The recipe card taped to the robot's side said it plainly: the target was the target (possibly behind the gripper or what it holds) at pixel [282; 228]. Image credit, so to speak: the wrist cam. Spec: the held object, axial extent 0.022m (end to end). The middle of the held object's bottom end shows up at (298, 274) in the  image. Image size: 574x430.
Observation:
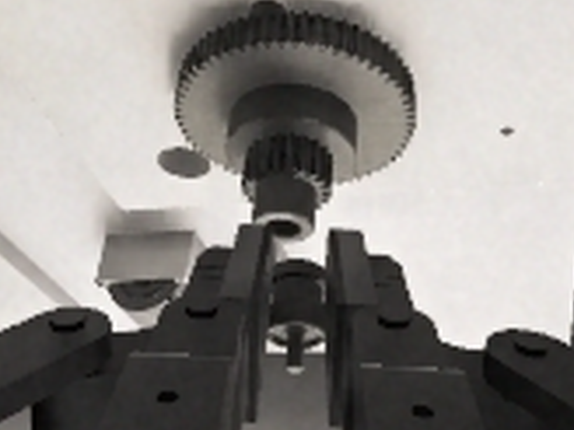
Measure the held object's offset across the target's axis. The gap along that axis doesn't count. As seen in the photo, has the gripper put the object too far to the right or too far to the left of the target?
It has put it too far to the right.
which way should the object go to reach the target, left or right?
left
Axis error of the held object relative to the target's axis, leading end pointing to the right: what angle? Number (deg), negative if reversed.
-1
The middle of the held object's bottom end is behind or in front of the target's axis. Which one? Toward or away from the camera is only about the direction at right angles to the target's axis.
In front
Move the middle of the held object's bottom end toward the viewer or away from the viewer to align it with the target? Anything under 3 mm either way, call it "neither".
Away
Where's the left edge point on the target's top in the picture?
(250, 226)
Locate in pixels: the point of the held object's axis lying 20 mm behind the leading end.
(294, 362)
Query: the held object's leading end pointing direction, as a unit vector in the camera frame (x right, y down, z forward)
[0.07, -0.77, 0.63]
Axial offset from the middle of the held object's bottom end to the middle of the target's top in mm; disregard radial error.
16.1 mm
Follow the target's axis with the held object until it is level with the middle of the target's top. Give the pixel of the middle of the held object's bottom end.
(303, 210)
